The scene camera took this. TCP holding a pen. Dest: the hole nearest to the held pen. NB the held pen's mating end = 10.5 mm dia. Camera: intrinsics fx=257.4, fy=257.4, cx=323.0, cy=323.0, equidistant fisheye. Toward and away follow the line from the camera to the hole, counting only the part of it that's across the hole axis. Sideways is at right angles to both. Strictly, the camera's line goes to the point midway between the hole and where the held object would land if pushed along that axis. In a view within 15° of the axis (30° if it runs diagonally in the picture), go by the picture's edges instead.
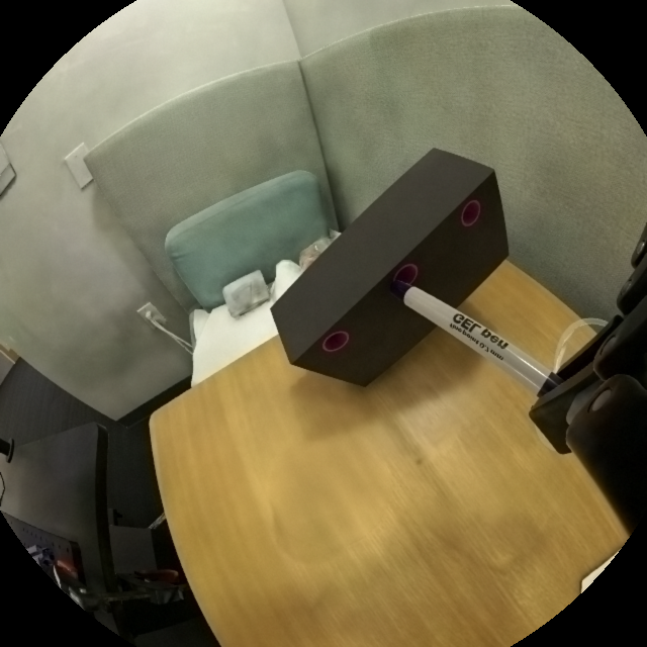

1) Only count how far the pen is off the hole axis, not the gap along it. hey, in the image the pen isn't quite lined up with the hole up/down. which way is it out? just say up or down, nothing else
down
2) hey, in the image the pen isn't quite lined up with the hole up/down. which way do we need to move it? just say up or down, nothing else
up
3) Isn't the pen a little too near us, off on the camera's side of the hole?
Yes
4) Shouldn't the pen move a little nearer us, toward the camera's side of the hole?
No
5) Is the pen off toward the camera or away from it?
toward
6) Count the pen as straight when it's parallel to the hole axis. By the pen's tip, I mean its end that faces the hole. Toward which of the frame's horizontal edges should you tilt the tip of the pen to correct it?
Toward the top edge
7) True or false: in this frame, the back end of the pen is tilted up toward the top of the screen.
True
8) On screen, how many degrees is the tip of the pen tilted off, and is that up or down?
13°, down
